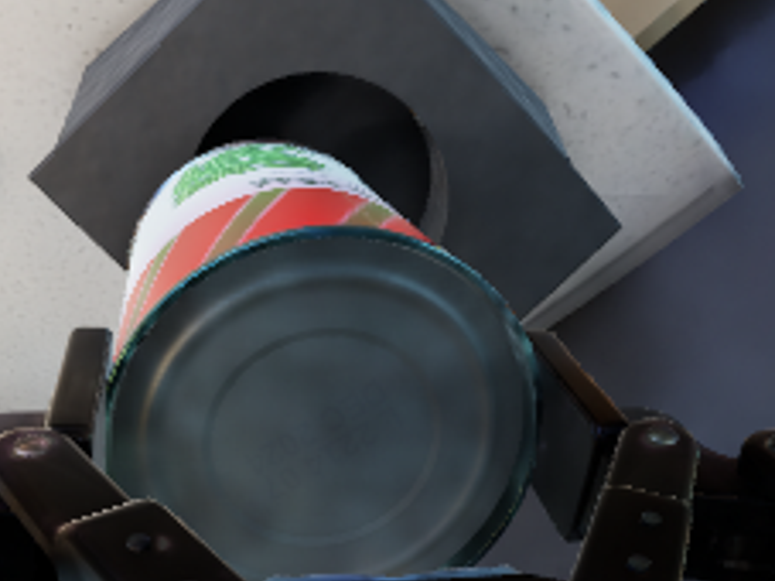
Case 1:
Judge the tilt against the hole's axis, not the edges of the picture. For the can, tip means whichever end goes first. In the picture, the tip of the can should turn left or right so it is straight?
right

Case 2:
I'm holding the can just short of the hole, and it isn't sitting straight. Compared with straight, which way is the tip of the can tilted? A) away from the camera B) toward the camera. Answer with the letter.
A

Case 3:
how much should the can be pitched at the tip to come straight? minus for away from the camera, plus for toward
+4°

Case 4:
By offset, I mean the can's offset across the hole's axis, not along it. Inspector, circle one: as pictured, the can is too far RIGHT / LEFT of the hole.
Left

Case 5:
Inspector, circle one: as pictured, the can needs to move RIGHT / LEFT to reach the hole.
Right

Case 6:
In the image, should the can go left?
No

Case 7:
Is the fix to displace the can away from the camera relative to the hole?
No
